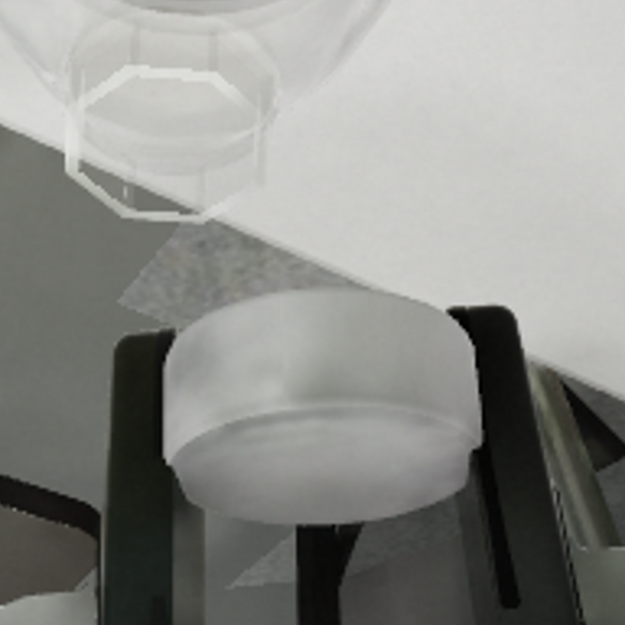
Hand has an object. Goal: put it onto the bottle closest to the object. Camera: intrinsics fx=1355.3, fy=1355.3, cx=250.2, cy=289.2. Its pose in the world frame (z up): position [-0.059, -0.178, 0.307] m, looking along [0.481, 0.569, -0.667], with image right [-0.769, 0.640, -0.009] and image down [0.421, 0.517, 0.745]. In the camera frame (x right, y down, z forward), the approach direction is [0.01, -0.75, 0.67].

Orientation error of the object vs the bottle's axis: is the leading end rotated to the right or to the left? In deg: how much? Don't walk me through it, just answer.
2° left
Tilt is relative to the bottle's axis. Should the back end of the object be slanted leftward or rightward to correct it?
It should be slanted leftward.
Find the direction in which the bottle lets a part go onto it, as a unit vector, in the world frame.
[0.00, 0.00, -1.00]
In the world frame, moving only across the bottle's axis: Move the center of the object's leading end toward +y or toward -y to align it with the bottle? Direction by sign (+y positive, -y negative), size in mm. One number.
-10.5
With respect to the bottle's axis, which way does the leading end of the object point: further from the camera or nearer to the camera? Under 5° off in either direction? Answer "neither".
Nearer
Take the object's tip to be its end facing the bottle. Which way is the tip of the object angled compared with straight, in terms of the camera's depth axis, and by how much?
Toward the camera, 12°
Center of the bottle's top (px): (169, 148)
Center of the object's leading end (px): (318, 358)
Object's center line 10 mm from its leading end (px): (323, 454)
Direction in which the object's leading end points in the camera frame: [-0.03, -0.87, 0.49]
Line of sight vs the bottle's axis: 42°
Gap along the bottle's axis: 29.0 mm
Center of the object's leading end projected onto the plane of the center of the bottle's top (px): (311, 153)
